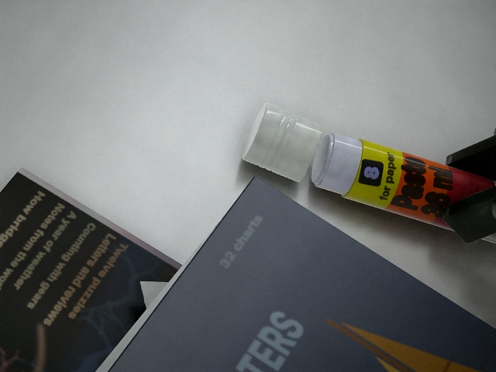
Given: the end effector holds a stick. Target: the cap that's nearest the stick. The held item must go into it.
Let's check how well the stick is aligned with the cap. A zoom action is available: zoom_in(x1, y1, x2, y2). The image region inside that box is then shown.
zoom_in(236, 0, 496, 260)
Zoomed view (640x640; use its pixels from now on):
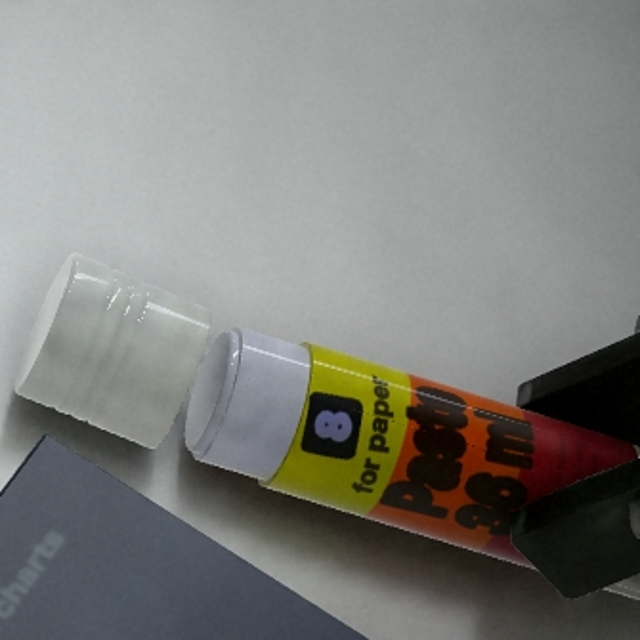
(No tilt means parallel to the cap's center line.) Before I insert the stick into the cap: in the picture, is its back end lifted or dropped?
Lifted
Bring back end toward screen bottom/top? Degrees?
Toward screen bottom, 5.5°
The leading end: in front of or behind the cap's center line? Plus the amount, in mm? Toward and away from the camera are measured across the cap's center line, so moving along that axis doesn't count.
Unclear from this view: probably between 7 mm in front and 4 mm behind. A closer look or another angle would help.
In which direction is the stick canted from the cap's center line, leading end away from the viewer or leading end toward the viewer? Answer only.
toward
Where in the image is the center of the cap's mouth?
(181, 379)
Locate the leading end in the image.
(206, 389)
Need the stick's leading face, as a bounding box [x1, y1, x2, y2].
[183, 329, 229, 450]
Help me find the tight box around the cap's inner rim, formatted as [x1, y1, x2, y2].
[152, 315, 210, 443]
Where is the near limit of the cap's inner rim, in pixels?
(190, 383)
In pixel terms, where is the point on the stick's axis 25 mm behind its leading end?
(327, 427)
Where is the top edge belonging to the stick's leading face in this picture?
(225, 329)
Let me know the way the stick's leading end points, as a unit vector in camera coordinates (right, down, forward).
[-0.94, -0.28, -0.19]
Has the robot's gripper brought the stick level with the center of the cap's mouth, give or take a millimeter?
no
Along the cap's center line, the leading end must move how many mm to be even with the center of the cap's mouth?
5 mm
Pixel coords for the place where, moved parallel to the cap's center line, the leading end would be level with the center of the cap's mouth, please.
(181, 379)
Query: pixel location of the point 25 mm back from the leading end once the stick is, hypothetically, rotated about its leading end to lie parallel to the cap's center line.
(324, 439)
